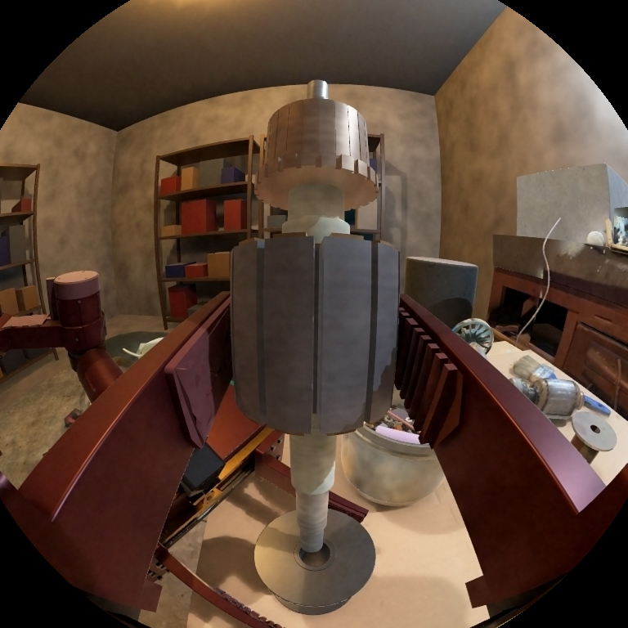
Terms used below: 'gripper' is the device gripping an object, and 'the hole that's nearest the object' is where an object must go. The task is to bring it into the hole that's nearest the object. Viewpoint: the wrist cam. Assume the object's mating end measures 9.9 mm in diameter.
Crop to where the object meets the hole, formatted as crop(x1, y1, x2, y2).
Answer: crop(270, 480, 370, 580)
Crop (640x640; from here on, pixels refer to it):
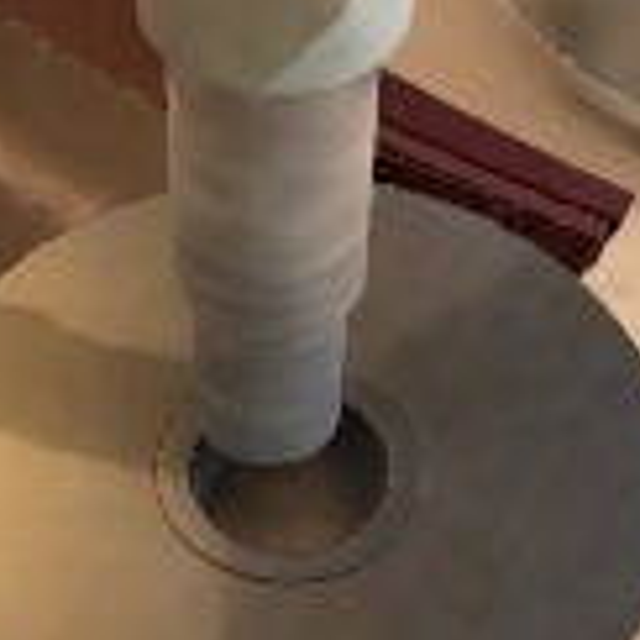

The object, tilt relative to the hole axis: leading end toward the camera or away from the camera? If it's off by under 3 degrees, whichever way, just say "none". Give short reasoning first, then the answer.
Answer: If it were straight, the object would be seen about 20° from end-on
It's seen about 32° from end-on
Its top leans 32 - 20 = 12° away from the camera, so its leading end points toward the camera
=> toward

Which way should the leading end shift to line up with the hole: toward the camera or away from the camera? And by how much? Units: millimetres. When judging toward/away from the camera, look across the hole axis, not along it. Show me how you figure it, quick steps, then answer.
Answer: Leading end at [267, 417], hole at [289, 470]
Gap along the axis ≈ 2.9 mm
Pushed straight in, it lands at [267, 429]
Its miss has a component of 40.3 px away from the camera
Scale that way ≈ 11.57 px/mm
Offset = 40.3 / 11.57 = 3.5 mm
=> toward, 3.5 mm
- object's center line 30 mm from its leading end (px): [271, 171]
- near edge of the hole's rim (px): [287, 552]
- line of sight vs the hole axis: 18 degrees
